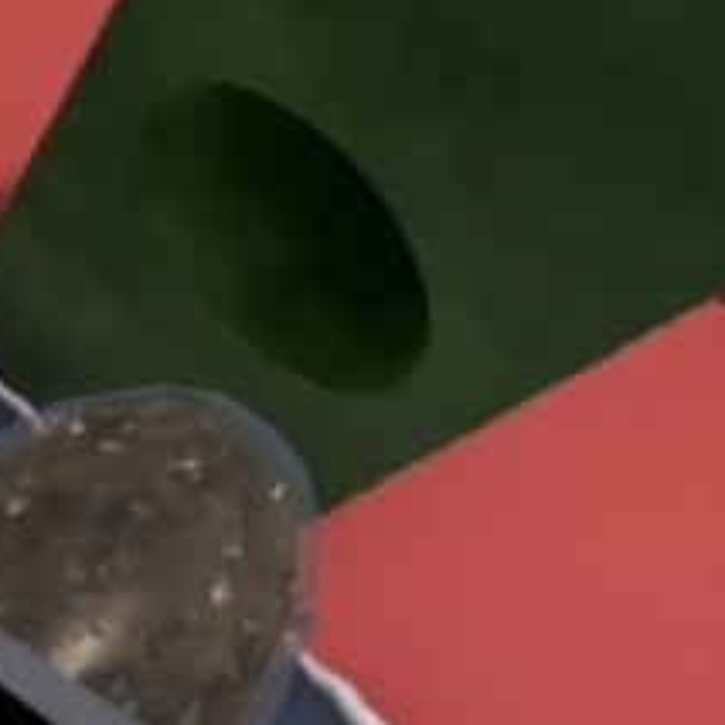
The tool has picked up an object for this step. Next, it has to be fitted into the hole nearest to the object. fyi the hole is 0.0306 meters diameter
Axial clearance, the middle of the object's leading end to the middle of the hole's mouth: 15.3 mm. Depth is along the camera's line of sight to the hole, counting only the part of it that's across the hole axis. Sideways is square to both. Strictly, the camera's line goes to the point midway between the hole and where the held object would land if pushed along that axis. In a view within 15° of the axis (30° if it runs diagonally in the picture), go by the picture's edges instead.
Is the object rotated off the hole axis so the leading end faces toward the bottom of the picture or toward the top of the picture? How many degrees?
3° up
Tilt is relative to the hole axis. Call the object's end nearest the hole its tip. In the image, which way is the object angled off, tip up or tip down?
Tip up
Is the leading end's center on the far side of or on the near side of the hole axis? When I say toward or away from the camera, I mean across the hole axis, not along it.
Near side
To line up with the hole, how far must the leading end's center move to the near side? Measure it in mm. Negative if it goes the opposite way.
-3.2
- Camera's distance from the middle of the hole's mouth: 10.8 cm
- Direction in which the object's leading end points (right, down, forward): [0.52, -0.61, 0.60]
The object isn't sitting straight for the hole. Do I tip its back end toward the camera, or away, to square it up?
Toward
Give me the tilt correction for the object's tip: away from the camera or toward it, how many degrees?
Away from the camera, 5°
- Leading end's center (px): (249, 448)
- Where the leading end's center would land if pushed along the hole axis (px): (378, 324)
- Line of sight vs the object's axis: 70°
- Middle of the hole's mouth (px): (278, 246)
